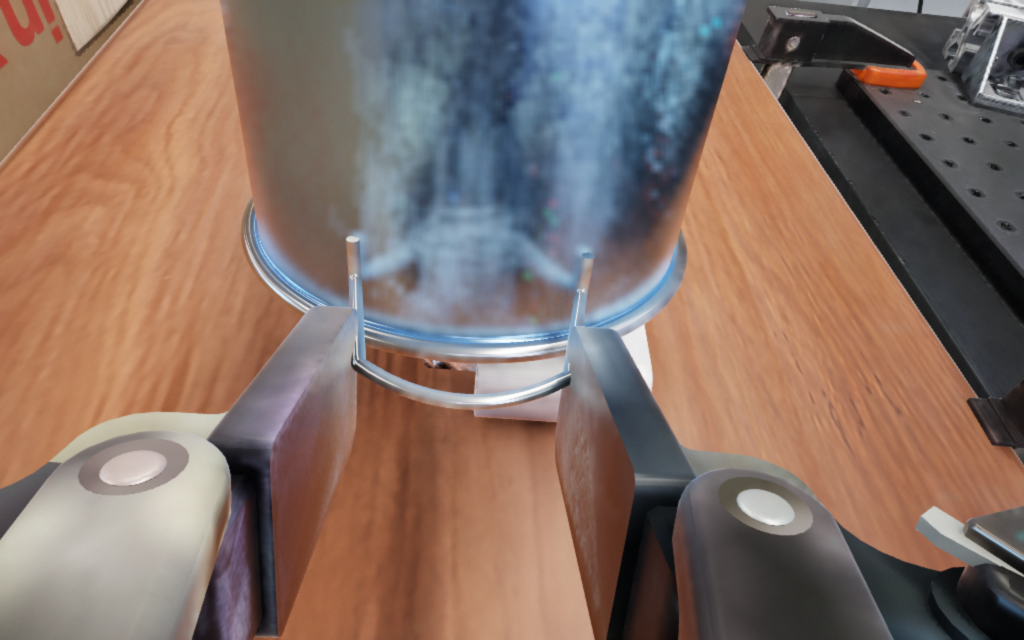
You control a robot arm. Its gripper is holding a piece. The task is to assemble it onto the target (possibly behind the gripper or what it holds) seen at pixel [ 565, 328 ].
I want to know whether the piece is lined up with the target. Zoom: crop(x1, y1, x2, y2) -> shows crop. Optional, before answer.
crop(240, 0, 850, 610)
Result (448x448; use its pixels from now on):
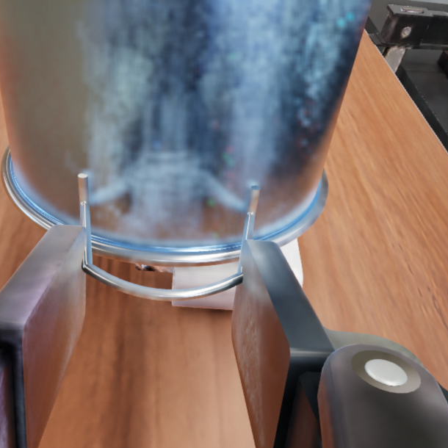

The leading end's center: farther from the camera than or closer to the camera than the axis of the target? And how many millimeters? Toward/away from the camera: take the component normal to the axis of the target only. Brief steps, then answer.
Leading end at (170, 162), target at (238, 241)
Gap along the axis ≈ 38.6 mm
Pushed straight on, it lands at (164, 245)
Its miss has a component of 15.3 px closer to the camera
Scale that way ≈ 1.97 px/mm
Offset = 15.3 / 1.97 = 7.8 mm
Final answer: closer, 7.8 mm

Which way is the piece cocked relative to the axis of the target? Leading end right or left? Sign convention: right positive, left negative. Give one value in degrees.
1

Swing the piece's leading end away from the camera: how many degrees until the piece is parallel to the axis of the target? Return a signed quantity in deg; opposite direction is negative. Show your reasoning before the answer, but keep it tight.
If it were straight, the piece would be seen about 52° from end-on
It's seen about 61° from end-on
Its rear end leans 61 - 52 = 9° farther from the camera, so its leading end points closer to the camera
Final answer: 9

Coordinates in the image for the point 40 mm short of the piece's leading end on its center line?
(179, 25)

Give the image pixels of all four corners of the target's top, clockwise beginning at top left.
(178, 209), (295, 218), (305, 276), (174, 267)

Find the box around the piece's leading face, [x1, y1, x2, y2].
[2, 100, 325, 270]

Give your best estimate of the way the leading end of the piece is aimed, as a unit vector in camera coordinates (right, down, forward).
[-0.10, 0.79, 0.61]
